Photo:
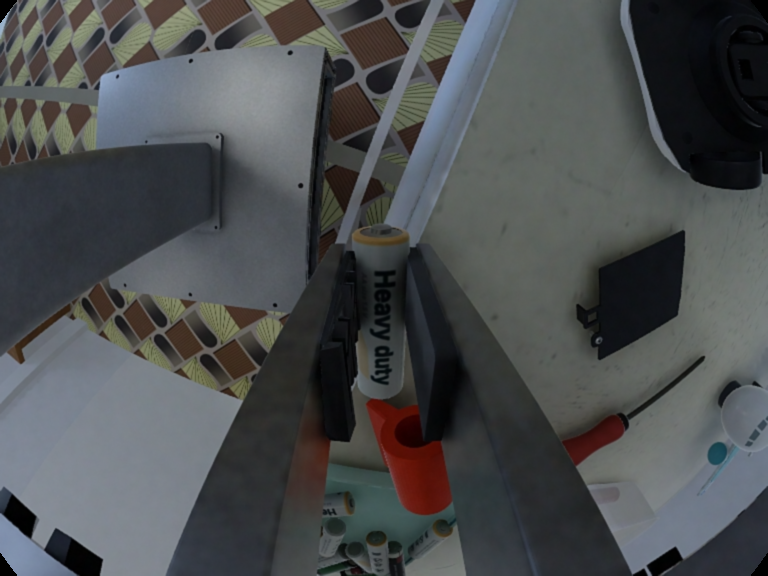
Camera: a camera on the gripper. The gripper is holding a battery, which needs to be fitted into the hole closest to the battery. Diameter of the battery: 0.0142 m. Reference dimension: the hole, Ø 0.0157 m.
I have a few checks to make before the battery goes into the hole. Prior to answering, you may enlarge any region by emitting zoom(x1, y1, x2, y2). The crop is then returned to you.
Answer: zoom(180, 170, 500, 490)
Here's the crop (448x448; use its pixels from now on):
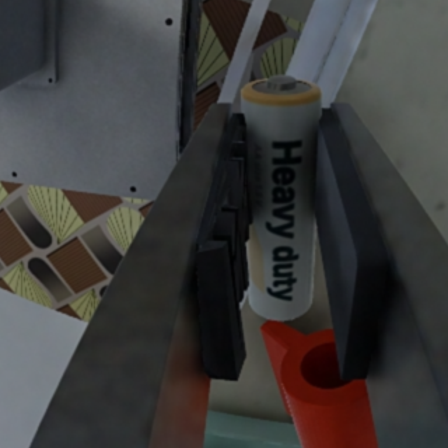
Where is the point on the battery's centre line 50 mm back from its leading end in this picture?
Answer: [281, 80]
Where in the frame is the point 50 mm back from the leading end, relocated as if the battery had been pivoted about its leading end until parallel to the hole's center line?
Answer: [229, 84]
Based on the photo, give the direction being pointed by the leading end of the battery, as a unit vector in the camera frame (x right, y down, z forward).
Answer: [-0.01, 0.91, 0.42]
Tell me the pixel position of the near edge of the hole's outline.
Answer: [337, 388]
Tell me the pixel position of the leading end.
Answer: [280, 301]
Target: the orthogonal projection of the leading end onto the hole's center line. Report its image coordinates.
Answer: [319, 300]
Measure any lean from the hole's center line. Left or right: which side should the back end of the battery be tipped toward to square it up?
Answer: Left
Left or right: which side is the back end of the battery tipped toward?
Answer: Right
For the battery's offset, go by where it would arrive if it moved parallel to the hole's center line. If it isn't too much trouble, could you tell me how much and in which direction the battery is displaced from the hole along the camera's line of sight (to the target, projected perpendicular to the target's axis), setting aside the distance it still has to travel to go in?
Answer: 2 mm away from the camera
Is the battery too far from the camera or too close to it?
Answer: Too far from the camera, by 2 mm.
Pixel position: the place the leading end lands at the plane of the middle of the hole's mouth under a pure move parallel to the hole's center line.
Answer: [296, 364]
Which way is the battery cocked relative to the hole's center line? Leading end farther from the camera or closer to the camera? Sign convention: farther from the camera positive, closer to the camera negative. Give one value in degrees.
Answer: 1.9
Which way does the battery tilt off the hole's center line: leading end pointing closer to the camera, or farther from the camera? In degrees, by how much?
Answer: Farther, 1.9 degrees
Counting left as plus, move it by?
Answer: -9 mm
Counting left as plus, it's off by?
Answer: 9 mm
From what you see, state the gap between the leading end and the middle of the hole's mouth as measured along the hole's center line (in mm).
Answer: 23 mm
